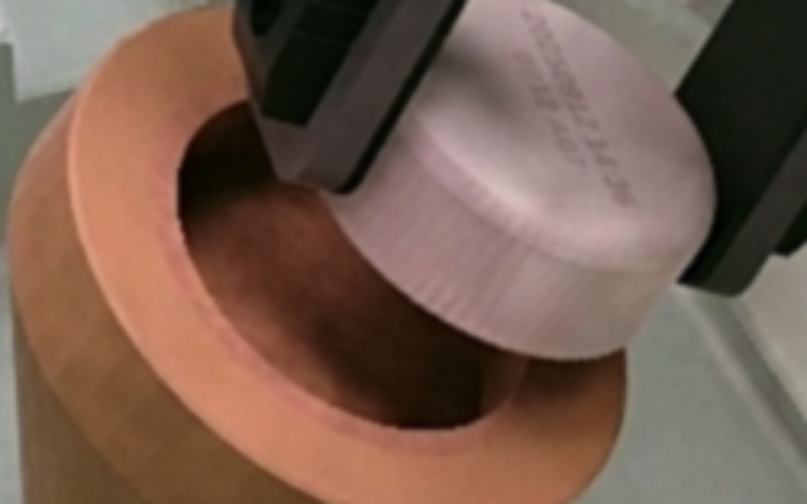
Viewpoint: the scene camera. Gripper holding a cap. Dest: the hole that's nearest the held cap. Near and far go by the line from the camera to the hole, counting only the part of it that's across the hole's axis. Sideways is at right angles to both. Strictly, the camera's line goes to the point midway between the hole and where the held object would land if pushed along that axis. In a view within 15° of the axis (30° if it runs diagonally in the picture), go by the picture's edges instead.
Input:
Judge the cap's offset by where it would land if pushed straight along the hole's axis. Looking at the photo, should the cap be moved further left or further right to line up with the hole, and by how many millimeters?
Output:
Further left, 6.5 mm
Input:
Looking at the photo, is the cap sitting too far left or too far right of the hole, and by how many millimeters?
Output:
Too far right, 6.5 mm
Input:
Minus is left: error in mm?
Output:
6.5 mm
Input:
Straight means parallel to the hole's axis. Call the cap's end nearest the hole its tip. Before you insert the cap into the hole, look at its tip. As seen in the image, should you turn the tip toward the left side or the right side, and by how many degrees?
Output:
The left side, 5 degrees
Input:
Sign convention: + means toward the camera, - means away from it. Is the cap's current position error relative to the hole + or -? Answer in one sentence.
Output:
The error is -.
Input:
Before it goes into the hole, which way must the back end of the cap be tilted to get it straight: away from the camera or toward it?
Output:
The back end must be tilted 6° toward the camera.
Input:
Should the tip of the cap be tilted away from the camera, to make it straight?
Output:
Yes
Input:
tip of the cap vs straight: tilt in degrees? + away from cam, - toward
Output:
-6°
